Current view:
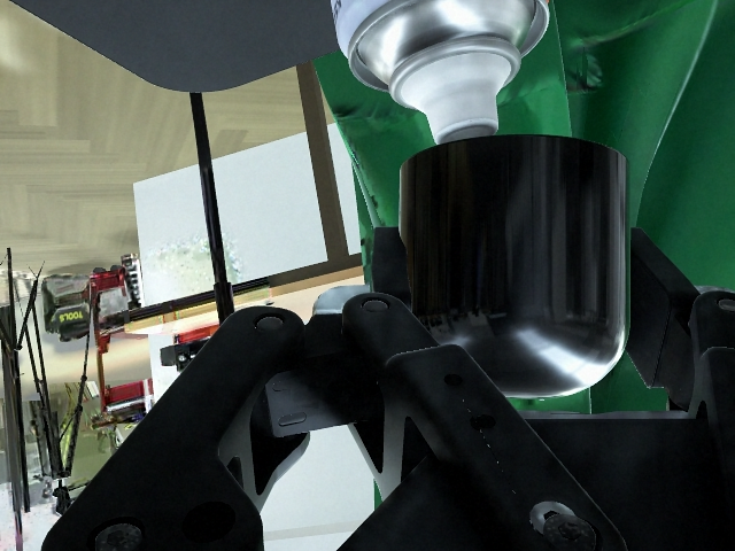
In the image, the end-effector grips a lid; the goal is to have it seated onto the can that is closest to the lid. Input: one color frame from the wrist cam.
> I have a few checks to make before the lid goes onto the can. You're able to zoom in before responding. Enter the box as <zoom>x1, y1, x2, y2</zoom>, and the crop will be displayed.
<zoom>315, 50, 735, 470</zoom>
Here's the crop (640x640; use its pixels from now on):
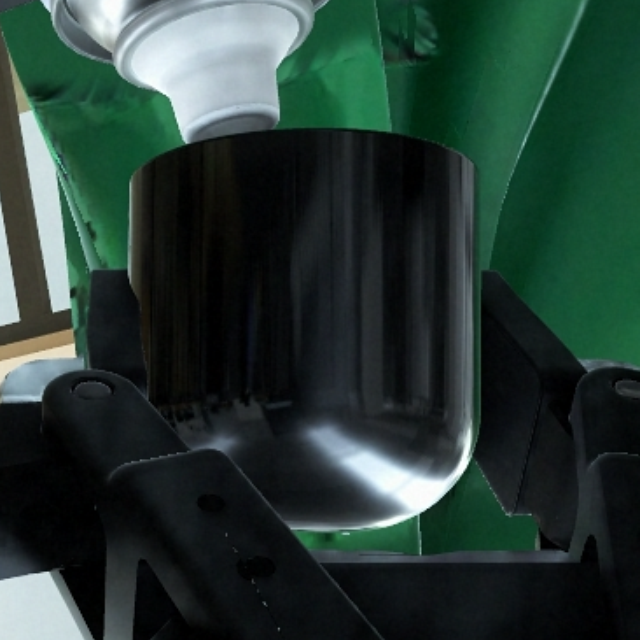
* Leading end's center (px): (299, 187)
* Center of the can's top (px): (232, 132)
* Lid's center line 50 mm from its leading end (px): (296, 510)
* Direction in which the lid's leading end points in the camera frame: [0.04, -0.99, 0.15]
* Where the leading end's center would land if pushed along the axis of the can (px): (285, 126)
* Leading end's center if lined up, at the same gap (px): (245, 194)
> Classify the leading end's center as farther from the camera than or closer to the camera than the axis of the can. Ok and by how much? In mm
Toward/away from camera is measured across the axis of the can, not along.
Farther, 3.4 mm
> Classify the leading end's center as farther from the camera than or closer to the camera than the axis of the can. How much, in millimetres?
Farther, 3.4 mm
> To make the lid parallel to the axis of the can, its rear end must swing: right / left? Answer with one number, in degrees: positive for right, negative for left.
12
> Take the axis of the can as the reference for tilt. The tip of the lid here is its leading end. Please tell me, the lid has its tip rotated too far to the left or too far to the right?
Too far to the right.
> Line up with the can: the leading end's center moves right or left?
Left
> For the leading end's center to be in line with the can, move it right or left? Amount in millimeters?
Left, 8.3 mm
